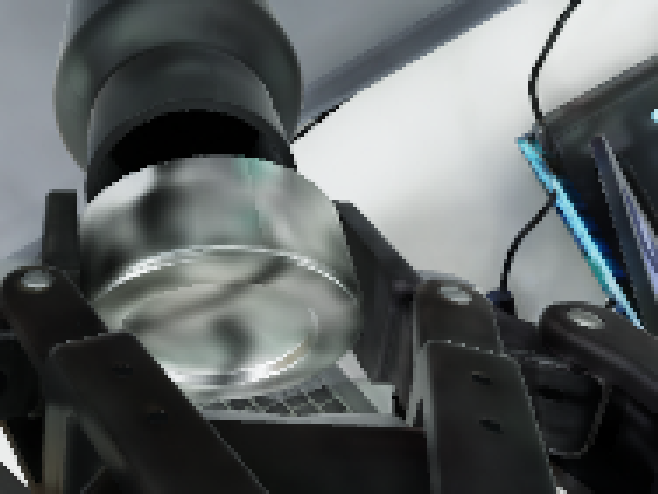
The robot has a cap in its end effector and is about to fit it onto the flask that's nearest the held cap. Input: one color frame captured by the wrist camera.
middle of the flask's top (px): (191, 193)
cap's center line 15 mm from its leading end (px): (212, 304)
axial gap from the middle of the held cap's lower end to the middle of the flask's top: 13 mm
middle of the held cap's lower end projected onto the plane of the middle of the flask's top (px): (198, 209)
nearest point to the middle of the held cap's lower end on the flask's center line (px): (197, 226)
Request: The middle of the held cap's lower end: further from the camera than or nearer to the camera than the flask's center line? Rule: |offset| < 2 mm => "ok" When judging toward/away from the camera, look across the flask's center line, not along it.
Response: further
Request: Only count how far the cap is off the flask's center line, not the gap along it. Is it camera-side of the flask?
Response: No.
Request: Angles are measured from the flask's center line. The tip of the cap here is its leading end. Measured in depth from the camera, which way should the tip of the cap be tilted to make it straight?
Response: Away from the camera
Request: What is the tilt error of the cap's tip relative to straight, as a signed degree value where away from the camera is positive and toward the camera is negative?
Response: -16.2°
